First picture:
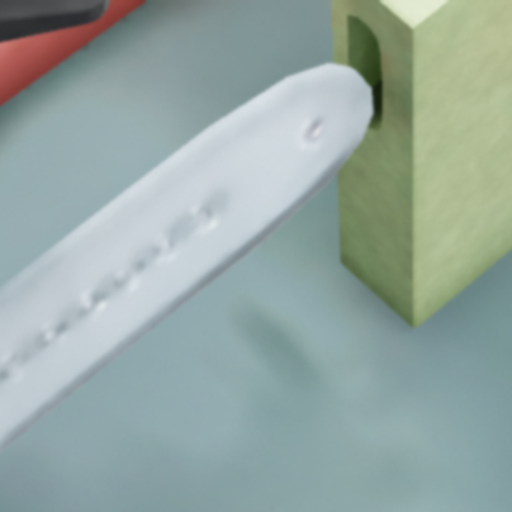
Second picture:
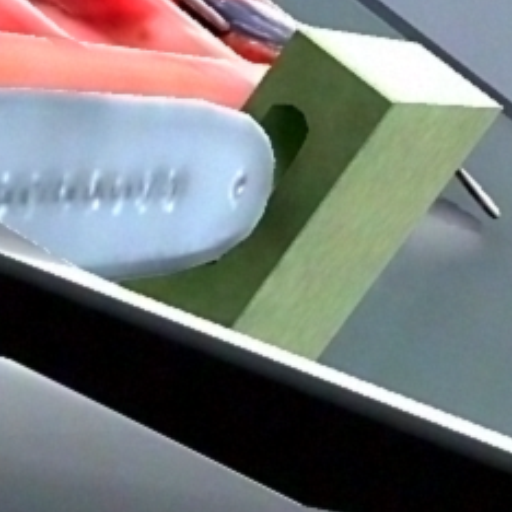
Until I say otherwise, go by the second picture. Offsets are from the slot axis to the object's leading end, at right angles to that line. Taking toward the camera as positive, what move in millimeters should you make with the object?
-3.3 mm
